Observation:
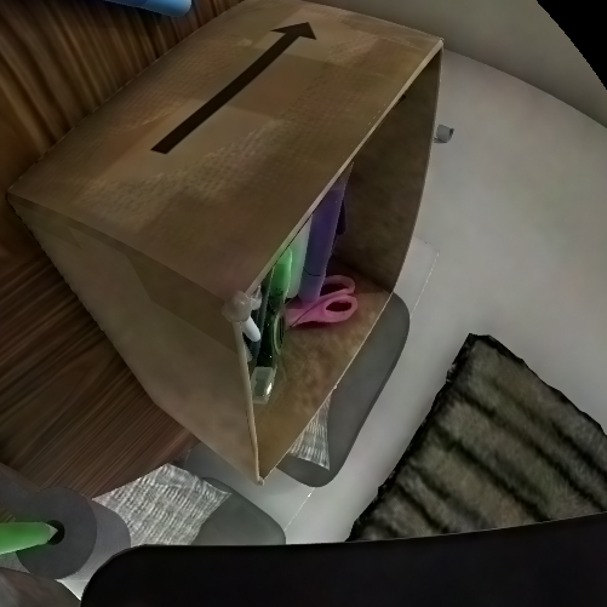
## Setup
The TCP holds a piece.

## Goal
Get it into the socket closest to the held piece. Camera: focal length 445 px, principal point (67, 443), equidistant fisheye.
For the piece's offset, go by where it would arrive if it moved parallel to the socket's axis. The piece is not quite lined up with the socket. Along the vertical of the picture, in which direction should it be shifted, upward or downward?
Downward
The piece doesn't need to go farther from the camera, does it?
Yes, it does.
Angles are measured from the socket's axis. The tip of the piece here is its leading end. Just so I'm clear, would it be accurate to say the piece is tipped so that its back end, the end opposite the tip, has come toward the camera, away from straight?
Yes
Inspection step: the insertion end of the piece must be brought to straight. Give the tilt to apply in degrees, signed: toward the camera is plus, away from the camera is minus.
12°
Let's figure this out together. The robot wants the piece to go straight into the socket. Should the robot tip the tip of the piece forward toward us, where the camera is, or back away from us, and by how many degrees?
Forward toward us, 12 degrees.
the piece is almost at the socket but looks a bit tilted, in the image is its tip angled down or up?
its tip is angled up.
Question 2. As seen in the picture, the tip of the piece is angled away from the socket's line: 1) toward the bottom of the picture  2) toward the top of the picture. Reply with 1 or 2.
2
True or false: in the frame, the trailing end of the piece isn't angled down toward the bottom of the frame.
False
